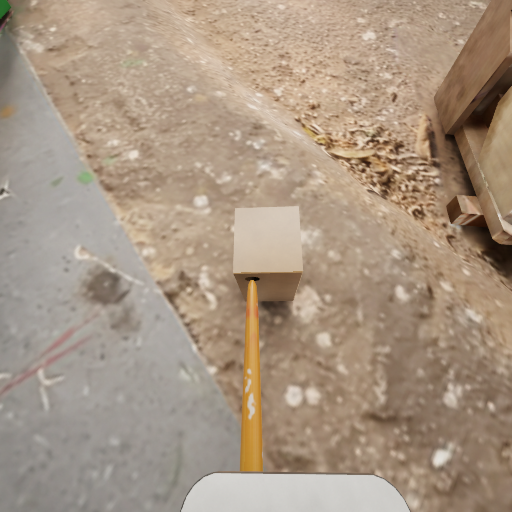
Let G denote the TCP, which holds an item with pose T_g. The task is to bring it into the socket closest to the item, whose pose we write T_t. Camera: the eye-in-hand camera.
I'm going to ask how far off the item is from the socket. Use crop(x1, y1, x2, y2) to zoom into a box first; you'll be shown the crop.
crop(200, 240, 300, 340)
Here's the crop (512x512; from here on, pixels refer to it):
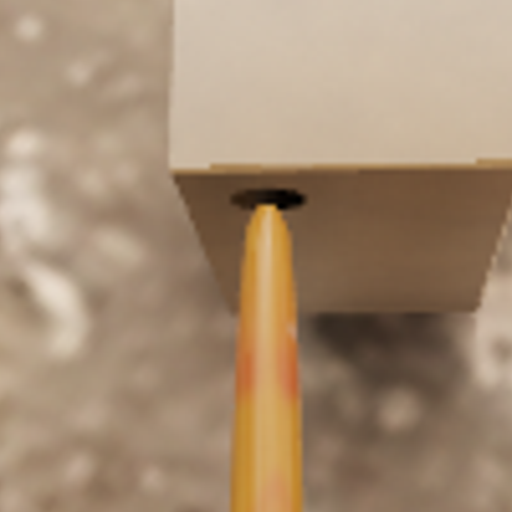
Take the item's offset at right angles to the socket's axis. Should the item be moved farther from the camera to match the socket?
Yes
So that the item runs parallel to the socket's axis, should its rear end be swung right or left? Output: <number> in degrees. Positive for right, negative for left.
0
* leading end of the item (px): (267, 207)
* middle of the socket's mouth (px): (268, 199)
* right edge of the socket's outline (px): (306, 199)
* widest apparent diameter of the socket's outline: 76 px
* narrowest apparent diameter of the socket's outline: 22 px
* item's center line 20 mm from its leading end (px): (266, 397)
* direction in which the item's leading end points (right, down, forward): [0.00, -0.93, 0.37]
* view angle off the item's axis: 73°
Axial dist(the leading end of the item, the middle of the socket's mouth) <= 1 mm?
no
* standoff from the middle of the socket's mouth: 3.2 mm
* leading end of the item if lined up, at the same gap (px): (268, 227)
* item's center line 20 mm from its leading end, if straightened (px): (267, 397)
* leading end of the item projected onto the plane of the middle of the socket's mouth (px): (267, 178)
